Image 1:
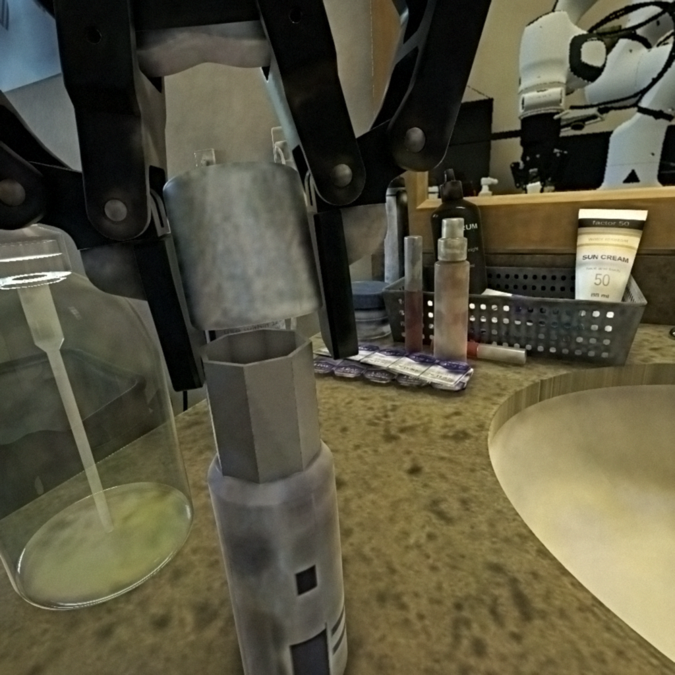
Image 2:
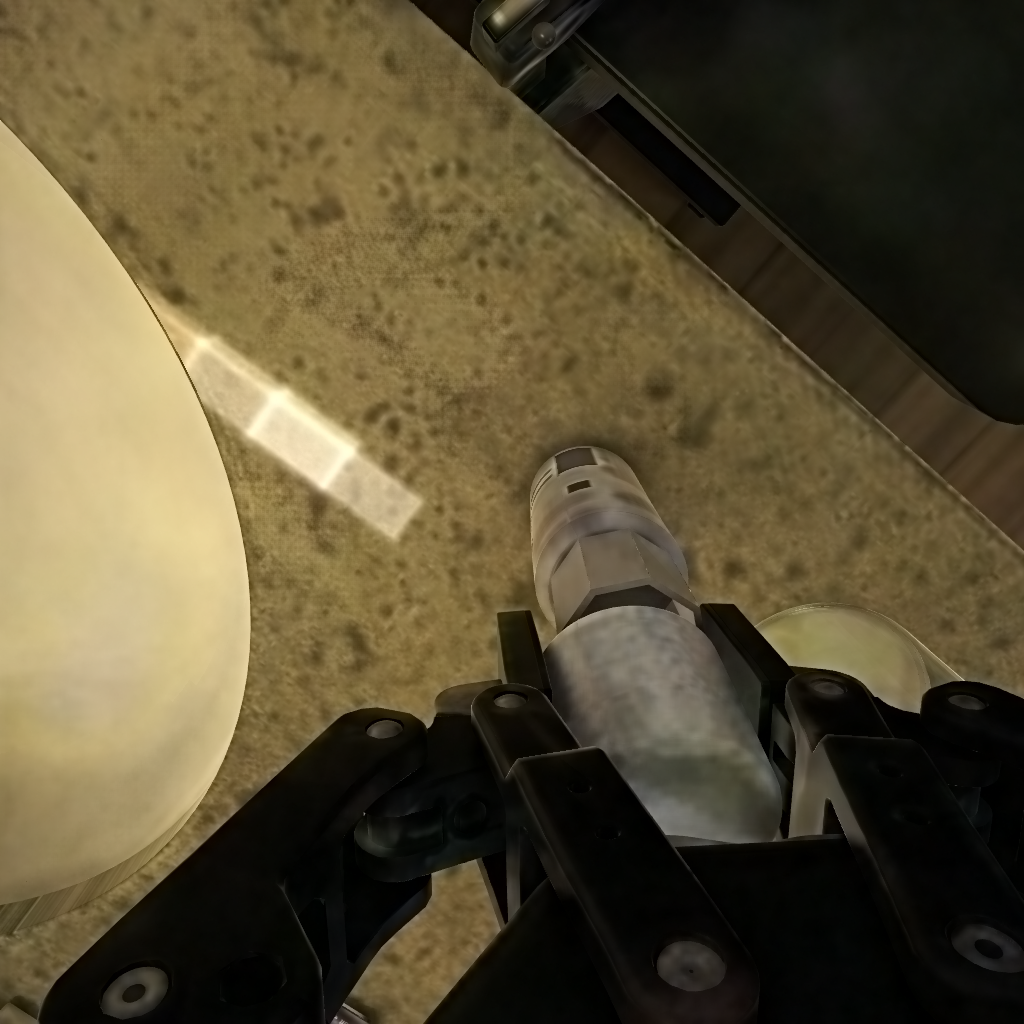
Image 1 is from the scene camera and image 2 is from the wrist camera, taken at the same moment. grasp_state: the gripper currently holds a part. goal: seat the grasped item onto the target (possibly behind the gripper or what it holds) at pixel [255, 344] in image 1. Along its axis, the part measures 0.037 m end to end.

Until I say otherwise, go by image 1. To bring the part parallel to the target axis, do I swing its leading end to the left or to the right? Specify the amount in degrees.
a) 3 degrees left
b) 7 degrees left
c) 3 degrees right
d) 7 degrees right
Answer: a
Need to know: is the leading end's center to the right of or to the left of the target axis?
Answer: right
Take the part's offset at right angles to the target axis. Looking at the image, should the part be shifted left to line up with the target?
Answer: Yes
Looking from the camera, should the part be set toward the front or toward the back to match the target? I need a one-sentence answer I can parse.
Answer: It should be set toward the front.
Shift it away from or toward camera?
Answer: Toward
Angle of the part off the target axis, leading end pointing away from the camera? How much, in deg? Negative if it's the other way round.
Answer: -11
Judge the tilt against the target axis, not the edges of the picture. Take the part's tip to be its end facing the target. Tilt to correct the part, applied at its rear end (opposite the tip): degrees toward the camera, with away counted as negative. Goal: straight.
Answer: 11°
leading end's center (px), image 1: [260, 318]
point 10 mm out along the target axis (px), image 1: [250, 308]
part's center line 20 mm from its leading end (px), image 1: [246, 243]
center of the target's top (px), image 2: [633, 649]
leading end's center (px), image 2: [625, 678]
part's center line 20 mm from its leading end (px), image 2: [646, 751]
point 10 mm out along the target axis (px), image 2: [641, 672]
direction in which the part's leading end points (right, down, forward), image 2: [-0.06, -0.44, 0.90]
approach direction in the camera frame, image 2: [0.00, -0.27, 0.96]
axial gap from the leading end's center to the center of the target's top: 6 mm
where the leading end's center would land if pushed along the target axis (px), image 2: [621, 663]
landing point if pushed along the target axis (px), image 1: [263, 340]
